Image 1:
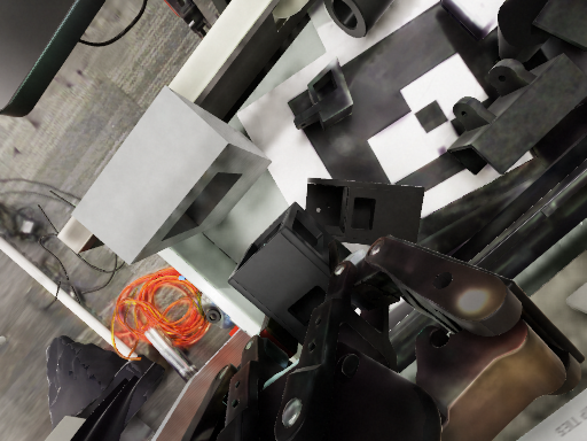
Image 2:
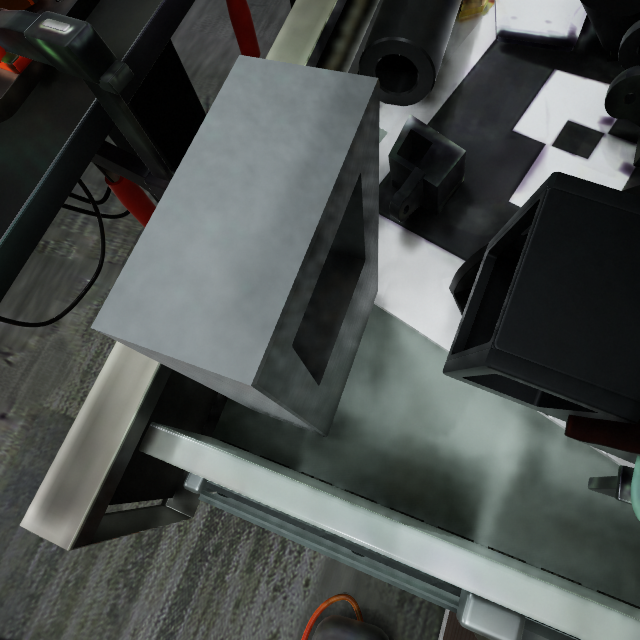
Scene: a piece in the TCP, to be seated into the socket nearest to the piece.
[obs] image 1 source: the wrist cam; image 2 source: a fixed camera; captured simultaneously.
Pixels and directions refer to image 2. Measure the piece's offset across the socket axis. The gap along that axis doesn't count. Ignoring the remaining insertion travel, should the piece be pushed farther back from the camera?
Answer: Yes.
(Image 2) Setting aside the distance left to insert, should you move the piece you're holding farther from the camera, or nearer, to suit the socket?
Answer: Farther
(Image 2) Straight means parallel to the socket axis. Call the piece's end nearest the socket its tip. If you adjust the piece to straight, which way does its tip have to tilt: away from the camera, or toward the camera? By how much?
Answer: Away from the camera, 5 degrees
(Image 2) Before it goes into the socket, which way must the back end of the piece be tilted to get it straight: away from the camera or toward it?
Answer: The back end must be tilted 5° toward the camera.
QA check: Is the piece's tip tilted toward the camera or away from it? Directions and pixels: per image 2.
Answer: The tip is tilted 5° toward the camera.
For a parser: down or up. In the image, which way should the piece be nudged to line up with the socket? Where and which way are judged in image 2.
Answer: down
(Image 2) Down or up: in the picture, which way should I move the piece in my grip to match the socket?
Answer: down
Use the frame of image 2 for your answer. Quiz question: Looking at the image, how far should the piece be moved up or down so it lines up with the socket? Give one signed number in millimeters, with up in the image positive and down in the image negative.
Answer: -12 mm
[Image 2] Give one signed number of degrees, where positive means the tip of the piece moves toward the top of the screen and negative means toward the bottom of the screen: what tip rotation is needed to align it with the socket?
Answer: -5
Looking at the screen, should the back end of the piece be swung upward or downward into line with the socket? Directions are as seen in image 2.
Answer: upward
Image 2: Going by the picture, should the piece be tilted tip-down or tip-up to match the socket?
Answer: tip-down
